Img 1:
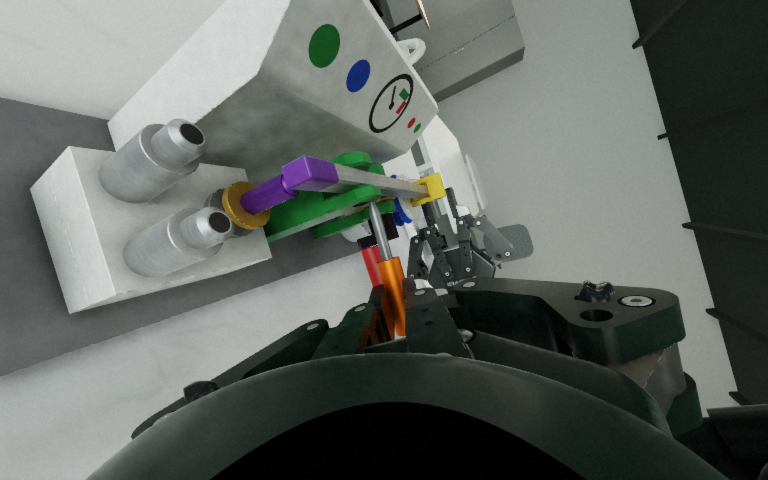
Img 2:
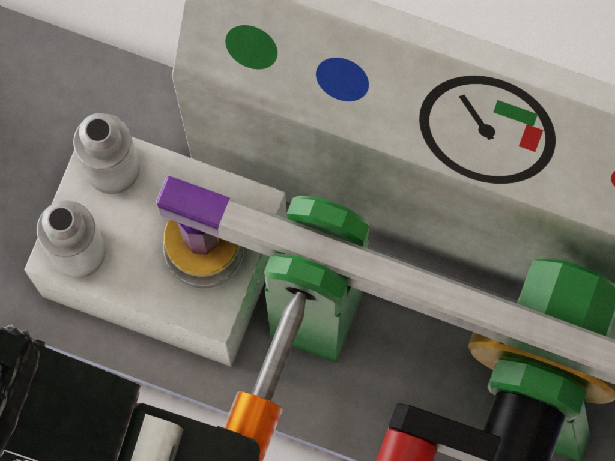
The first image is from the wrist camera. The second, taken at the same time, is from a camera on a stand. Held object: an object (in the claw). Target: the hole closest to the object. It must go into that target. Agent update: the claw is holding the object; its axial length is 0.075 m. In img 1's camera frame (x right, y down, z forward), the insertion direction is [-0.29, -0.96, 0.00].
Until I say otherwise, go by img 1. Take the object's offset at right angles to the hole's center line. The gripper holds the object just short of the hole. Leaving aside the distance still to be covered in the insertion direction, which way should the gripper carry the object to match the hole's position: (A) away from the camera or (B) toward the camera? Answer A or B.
A
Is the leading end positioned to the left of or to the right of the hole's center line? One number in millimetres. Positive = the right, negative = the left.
6.0
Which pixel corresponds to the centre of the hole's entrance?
[360, 204]
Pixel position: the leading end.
[371, 202]
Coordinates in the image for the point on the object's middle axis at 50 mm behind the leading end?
[396, 288]
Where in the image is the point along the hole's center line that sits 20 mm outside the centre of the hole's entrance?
[371, 237]
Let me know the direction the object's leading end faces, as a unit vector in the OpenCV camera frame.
[-0.27, -0.96, -0.01]
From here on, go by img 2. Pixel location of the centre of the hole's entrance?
[301, 293]
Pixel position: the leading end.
[301, 293]
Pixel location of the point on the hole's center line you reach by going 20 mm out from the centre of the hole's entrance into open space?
[276, 356]
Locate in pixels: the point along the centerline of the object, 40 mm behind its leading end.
[251, 422]
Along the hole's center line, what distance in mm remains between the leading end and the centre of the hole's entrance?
1.2 mm
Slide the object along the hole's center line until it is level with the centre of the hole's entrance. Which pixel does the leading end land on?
[303, 289]
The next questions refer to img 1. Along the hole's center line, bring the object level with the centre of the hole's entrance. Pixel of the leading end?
[370, 200]
